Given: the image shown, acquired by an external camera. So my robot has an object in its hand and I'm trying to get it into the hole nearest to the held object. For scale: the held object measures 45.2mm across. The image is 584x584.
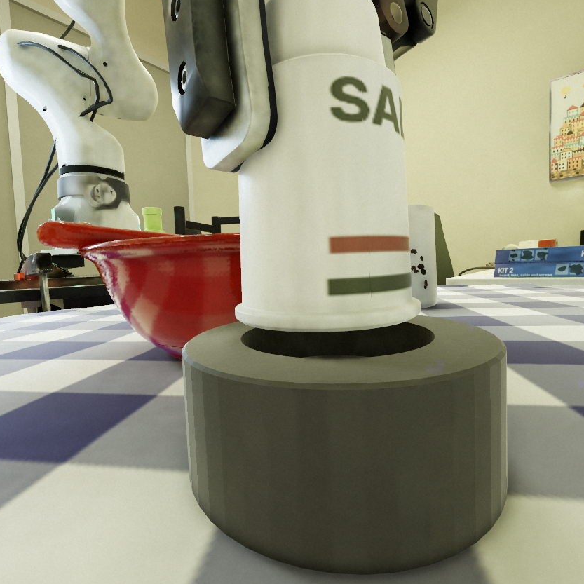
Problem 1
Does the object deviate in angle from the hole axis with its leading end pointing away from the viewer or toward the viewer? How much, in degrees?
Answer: away, 0.8°

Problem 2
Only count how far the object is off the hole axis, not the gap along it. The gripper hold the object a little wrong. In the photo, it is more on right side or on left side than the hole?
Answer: Left side

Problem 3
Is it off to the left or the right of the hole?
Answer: left

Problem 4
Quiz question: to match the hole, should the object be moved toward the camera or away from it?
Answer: Toward it

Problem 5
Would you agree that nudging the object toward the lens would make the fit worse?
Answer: No

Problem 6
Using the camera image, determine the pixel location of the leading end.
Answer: x=325, y=314

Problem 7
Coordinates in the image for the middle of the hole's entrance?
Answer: x=334, y=331

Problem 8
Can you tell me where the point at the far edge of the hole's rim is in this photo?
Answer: x=332, y=317

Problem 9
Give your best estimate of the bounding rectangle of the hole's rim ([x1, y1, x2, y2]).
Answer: [240, 316, 434, 358]

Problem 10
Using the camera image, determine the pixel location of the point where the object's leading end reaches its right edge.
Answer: x=417, y=311

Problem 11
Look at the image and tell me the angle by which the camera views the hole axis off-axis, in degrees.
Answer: 78.2°

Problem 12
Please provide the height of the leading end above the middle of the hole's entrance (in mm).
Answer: 4.2 mm

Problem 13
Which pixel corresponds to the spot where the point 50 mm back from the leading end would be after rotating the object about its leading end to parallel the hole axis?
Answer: x=318, y=112

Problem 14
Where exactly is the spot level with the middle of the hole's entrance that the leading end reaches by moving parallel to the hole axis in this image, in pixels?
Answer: x=326, y=330

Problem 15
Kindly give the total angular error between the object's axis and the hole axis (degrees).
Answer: 0.8°
